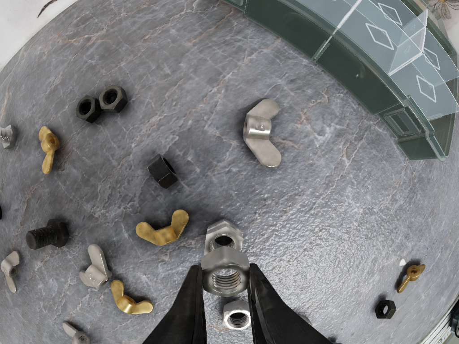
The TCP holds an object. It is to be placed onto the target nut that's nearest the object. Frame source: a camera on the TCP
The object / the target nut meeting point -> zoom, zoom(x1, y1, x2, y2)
zoom(160, 220, 260, 320)
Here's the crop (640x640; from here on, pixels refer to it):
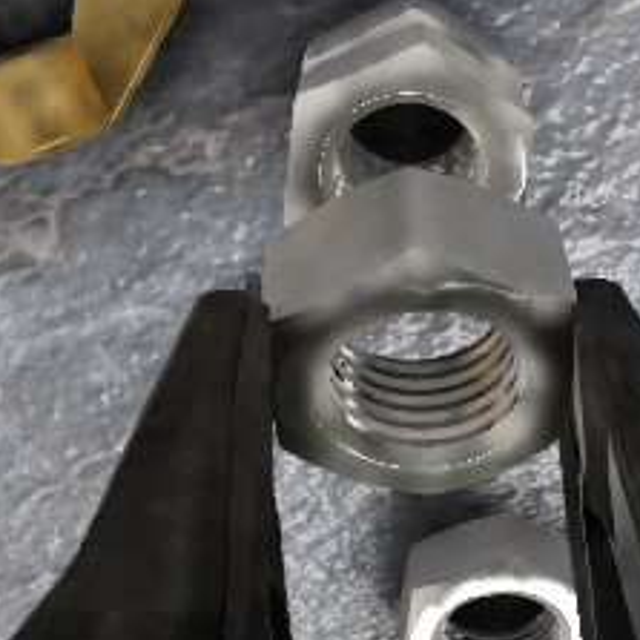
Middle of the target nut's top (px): [406, 177]
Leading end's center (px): [416, 287]
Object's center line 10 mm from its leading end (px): [423, 367]
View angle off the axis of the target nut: 18.2°
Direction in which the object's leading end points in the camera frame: [-0.07, -0.24, 0.97]
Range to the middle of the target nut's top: 13.2 cm
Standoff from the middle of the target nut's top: 21 mm
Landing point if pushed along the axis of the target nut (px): [410, 206]

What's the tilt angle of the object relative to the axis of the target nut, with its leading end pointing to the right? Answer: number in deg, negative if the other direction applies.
-0.8

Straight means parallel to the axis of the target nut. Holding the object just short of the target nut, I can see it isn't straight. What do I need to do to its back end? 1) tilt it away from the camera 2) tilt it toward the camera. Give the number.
2

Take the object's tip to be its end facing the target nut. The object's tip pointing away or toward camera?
toward

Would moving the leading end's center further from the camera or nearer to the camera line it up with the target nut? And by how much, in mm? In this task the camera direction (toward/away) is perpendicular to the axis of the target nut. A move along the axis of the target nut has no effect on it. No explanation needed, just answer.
3 mm nearer

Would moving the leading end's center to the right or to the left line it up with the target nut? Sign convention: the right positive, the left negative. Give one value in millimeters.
0
